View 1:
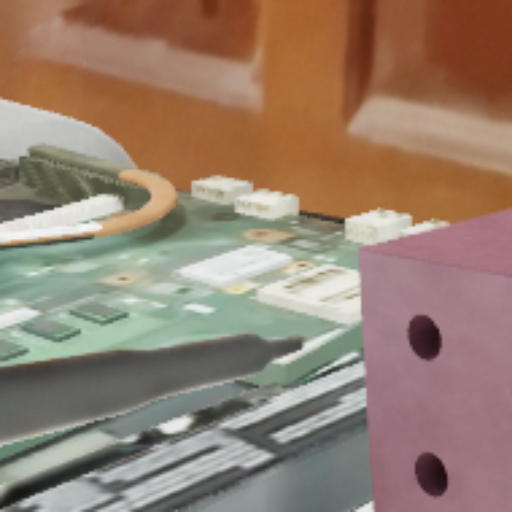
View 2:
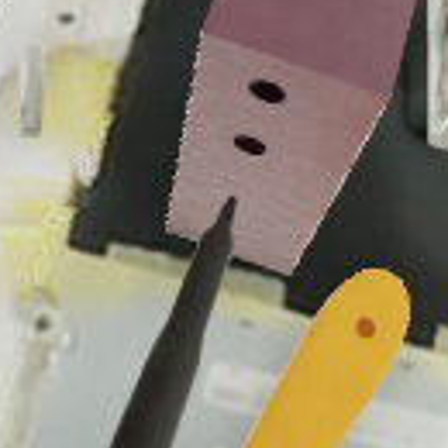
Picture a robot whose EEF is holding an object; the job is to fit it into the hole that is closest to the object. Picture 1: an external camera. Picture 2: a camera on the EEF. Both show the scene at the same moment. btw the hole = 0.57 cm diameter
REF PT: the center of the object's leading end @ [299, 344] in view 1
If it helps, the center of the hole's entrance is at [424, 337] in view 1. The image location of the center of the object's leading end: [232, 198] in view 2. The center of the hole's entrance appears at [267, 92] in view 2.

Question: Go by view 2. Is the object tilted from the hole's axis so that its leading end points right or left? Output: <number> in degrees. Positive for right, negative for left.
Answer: 0
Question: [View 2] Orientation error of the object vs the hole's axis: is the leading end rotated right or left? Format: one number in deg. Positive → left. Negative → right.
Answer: 0
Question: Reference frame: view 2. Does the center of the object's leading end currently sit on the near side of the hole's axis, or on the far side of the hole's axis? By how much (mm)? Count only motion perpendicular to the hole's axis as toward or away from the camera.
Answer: Near side, 4 mm
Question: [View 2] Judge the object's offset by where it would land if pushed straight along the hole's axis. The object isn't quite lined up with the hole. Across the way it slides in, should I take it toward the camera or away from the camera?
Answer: away
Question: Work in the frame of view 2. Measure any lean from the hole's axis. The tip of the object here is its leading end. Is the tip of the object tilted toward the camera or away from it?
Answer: away
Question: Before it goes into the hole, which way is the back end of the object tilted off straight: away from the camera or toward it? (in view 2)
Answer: The back end is tilted 4° toward the camera.
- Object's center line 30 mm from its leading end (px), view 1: [73, 390]
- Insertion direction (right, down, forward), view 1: [0.73, -0.19, 0.65]
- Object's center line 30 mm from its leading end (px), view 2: [159, 400]
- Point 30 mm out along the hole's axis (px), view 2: [202, 271]
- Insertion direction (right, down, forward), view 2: [0.37, -0.89, 0.26]
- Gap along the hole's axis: 20 mm
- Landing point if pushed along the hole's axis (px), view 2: [274, 79]
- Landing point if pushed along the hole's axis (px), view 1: [425, 306]
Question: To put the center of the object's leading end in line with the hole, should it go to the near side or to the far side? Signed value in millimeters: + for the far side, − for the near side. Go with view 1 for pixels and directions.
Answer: 2
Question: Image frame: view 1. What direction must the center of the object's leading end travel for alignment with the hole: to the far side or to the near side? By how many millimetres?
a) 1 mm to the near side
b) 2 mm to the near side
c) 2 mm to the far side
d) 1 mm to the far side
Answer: c
